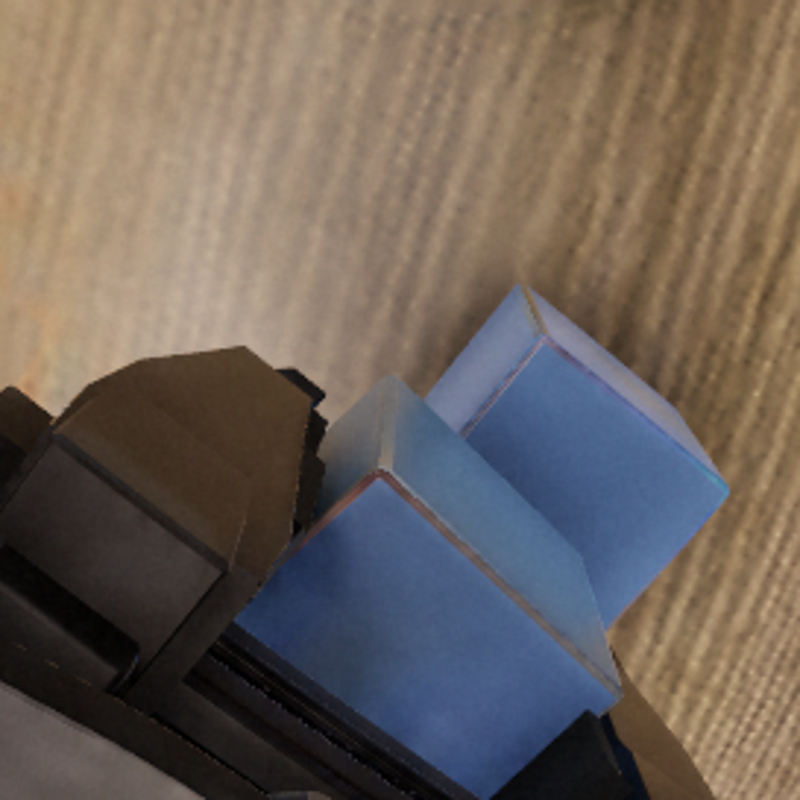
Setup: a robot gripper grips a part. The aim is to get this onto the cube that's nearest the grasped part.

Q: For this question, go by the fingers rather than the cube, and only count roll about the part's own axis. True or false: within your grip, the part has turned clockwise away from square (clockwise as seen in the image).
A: True
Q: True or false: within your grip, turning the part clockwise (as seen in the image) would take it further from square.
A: True
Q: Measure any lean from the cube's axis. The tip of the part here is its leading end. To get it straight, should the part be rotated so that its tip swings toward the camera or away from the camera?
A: Toward the camera
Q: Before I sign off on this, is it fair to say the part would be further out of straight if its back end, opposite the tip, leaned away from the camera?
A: No
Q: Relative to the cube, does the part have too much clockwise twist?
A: Yes.
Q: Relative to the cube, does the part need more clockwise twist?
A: No.
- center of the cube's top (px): (556, 518)
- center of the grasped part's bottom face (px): (389, 554)
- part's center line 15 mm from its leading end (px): (384, 618)
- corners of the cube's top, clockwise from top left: (542, 330), (742, 493), (564, 681), (366, 543)
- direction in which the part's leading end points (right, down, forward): [0.06, -0.36, 0.93]
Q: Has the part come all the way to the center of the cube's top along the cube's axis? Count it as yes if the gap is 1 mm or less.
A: no
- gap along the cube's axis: 0.5 cm
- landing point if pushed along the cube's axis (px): (391, 534)
